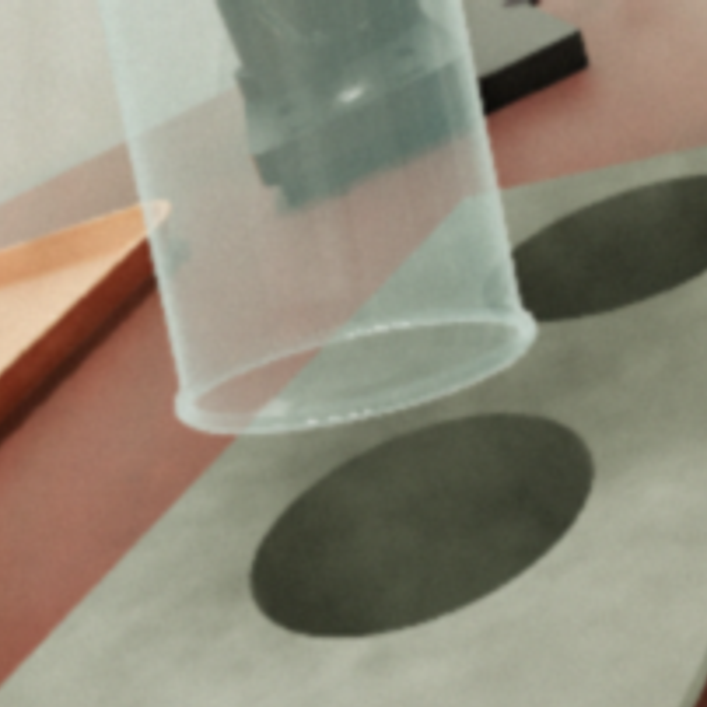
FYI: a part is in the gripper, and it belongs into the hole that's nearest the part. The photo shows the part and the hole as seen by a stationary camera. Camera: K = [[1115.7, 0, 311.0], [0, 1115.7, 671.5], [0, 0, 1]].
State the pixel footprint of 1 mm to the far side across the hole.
5.2
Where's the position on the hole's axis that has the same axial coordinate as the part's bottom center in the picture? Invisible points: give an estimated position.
(352, 374)
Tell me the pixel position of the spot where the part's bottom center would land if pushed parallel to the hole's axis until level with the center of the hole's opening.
(414, 515)
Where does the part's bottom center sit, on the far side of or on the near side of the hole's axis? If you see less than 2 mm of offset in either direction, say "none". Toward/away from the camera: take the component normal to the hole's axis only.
none
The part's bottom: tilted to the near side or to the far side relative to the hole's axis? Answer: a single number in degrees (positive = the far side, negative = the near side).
-9
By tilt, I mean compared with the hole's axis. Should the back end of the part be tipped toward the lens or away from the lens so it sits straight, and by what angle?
Toward the lens, 9°
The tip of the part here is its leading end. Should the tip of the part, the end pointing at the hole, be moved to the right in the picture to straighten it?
Yes
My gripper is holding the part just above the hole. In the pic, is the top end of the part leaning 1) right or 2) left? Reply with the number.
1
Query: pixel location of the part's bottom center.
(354, 373)
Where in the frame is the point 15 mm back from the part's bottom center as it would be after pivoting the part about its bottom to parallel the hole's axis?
(283, 208)
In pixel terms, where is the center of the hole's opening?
(413, 516)
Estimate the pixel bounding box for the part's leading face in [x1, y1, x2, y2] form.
[177, 319, 538, 437]
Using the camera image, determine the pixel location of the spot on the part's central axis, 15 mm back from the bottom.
(316, 191)
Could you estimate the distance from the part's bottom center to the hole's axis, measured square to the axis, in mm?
0.2
